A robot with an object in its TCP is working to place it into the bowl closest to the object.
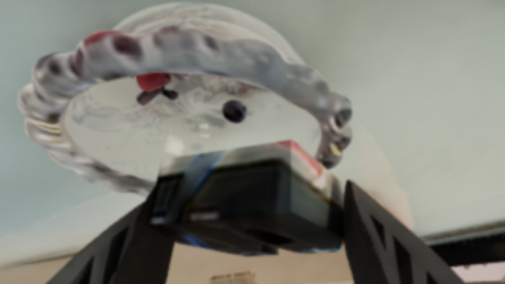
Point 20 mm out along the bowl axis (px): [203, 226]
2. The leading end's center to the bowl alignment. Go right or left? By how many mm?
17.3 mm left
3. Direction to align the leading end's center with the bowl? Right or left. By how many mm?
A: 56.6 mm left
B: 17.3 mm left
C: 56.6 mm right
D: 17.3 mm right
B
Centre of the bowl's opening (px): [205, 162]
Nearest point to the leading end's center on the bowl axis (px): [204, 188]
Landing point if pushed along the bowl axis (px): [261, 161]
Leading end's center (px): [262, 187]
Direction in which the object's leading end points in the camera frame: [0.00, -0.92, 0.39]
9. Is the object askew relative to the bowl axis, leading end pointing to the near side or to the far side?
Far side
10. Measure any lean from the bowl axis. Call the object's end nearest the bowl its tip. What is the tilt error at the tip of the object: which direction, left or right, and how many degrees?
Right, 2°
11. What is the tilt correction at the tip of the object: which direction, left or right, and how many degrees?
Left, 2°
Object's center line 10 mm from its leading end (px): [262, 218]
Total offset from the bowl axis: 17.3 mm
